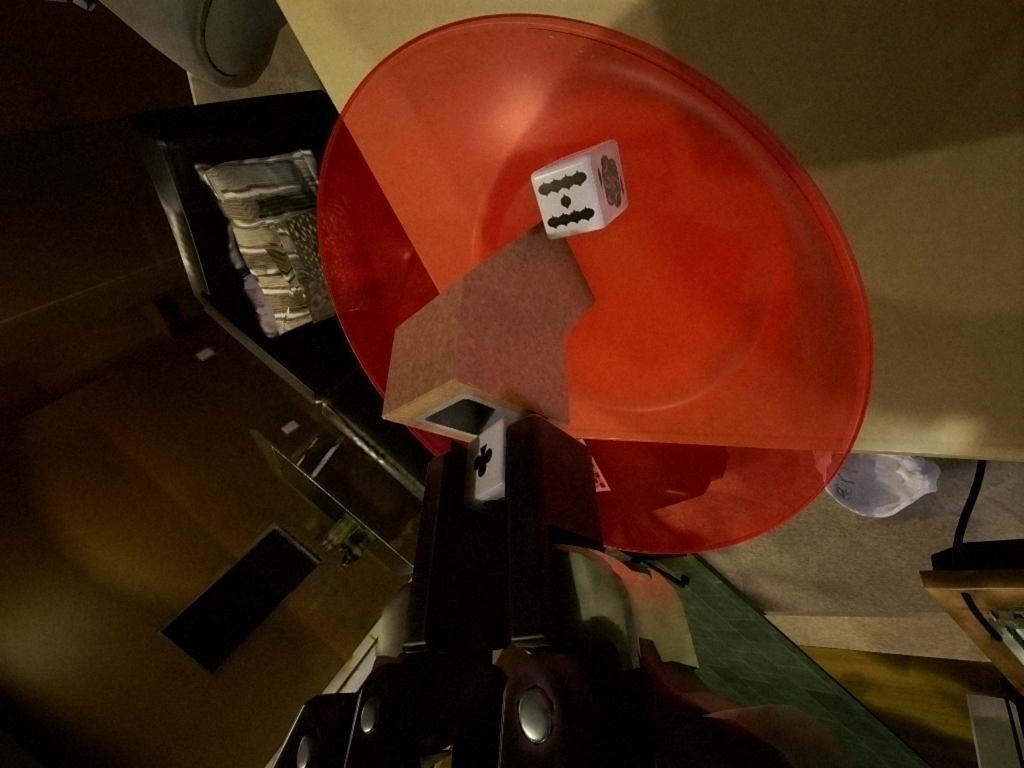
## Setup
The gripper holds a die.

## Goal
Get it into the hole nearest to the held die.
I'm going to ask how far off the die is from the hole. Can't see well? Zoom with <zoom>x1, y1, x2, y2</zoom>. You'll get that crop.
<zoom>370, 260, 670, 560</zoom>
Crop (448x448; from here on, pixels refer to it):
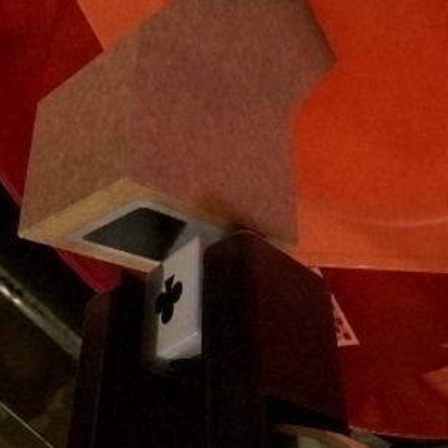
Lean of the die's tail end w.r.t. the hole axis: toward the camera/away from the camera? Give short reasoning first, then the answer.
If it were straight, the die would be seen about 72° from end-on
It's seen about 60° from end-on
Its tail end leans 72 - 60 = 12° toward the camera, so its leading end points away from the camera
Final answer: Toward
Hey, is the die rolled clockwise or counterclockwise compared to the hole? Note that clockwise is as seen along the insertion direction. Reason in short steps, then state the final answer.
Across its leading end, its midline runs from (169, 250) to (252, 284)
Matched to the hole, that would run from (173, 247) to (248, 286)
So it's rolled about 6° counterclockwise
Final answer: Counterclockwise
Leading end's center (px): (212, 268)
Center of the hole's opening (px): (152, 237)
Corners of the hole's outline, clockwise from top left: (75, 237), (143, 205), (230, 238), (160, 262)
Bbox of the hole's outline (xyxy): [75, 205, 230, 262]
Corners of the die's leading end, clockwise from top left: (140, 270), (202, 227), (286, 265), (221, 301)
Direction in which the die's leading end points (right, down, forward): [0.01, -0.78, 0.62]
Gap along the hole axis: 4.9 mm
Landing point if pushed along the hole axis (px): (212, 238)
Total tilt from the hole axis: 12°
